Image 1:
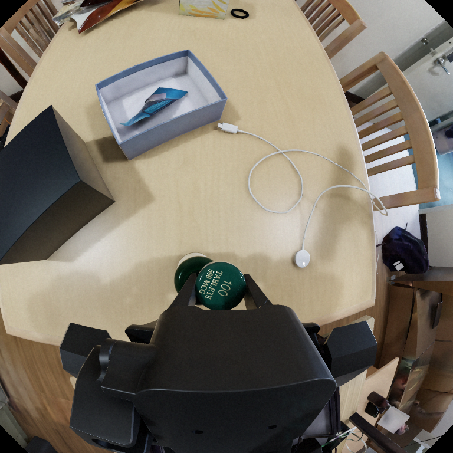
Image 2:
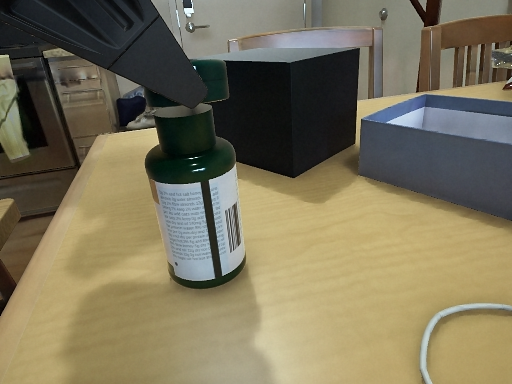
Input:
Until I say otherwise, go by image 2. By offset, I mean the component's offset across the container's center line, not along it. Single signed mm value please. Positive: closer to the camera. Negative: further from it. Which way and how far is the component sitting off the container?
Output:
15.3

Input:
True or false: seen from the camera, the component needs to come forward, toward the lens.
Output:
False

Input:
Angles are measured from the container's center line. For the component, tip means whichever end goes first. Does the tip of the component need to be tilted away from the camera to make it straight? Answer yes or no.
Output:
yes

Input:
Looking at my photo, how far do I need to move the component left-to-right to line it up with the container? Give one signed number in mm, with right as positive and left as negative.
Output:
-3.7 mm

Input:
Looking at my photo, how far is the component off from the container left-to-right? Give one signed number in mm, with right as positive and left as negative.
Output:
+3.7 mm

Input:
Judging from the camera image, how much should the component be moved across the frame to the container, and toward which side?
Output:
3.7 mm toward the left
